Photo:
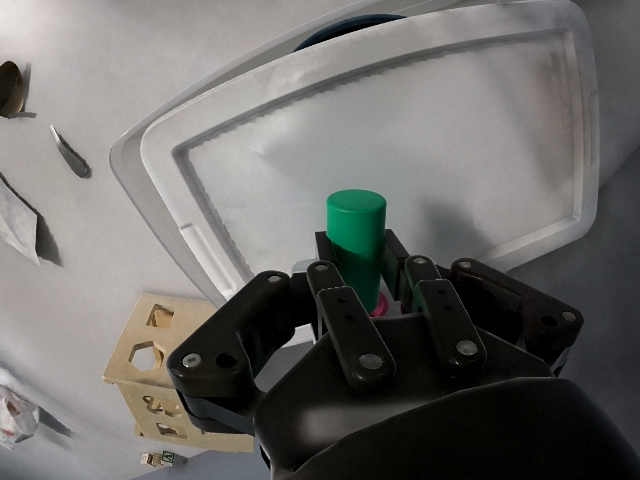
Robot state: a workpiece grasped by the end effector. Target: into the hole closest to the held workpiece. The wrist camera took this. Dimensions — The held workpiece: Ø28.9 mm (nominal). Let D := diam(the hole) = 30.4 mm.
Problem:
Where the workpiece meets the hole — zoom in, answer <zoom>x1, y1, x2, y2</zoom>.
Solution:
<zoom>220, 150, 430, 360</zoom>
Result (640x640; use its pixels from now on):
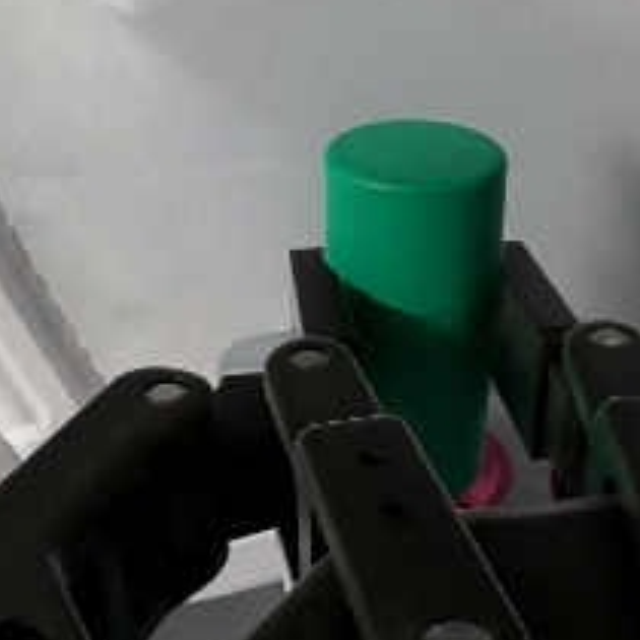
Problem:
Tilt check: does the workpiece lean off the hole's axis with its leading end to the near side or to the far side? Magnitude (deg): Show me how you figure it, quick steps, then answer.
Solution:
If it were straight, the workpiece would be seen about 48° from end-on
It's seen about 51° from end-on
Its tail end leans 51 - 48 = 3° to the far side, so its leading end points to the near side
=> Near side, 3 degrees
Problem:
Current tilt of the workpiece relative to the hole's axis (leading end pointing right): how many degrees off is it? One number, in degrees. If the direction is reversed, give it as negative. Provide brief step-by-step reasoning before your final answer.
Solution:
Leading end at [404, 461]
50 mm back along its center line: [414, 215]
If it were straight, that would be at [390, 223]
The difference has a component of 24.8 px right
At about 6.32 px/mm, that's 24.8 / 6.32 = 3.9 mm
Its tail end leans asin(3.9 / 50) = 4° that way, so its leading end points left
=> -4
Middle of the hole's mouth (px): [416, 471]
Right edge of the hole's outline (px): [498, 466]
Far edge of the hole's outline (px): [413, 420]
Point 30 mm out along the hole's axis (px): [410, 341]
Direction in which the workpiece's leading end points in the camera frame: [0.02, 0.88, 0.48]
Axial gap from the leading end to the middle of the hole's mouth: 2.8 mm
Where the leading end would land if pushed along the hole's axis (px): [405, 472]
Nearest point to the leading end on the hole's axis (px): [416, 461]
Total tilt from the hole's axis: 5 degrees
